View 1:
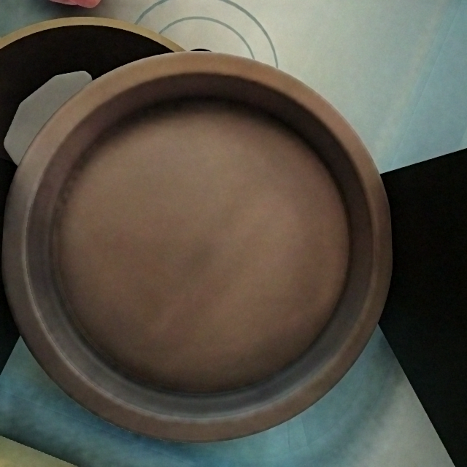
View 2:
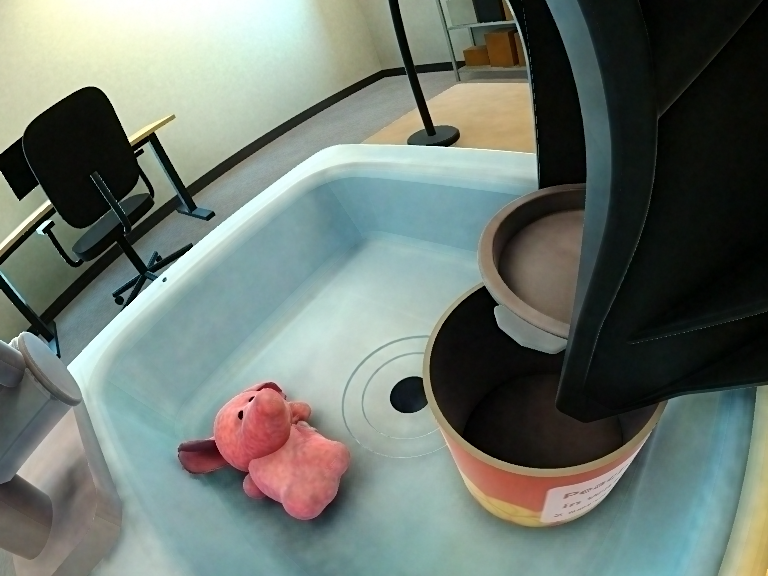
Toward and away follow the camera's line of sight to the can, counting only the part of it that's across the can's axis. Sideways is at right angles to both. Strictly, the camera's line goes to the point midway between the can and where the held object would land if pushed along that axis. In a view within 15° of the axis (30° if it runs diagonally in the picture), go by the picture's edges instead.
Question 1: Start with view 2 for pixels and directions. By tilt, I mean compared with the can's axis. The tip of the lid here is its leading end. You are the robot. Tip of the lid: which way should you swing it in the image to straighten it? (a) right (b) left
a
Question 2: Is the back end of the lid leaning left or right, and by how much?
Right, 2°
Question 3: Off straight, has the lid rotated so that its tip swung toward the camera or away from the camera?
Toward the camera
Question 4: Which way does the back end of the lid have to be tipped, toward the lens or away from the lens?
Toward the lens
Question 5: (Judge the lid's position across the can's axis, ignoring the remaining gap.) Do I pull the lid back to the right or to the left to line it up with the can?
left
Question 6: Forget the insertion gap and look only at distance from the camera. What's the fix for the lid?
Move it toward the camera.
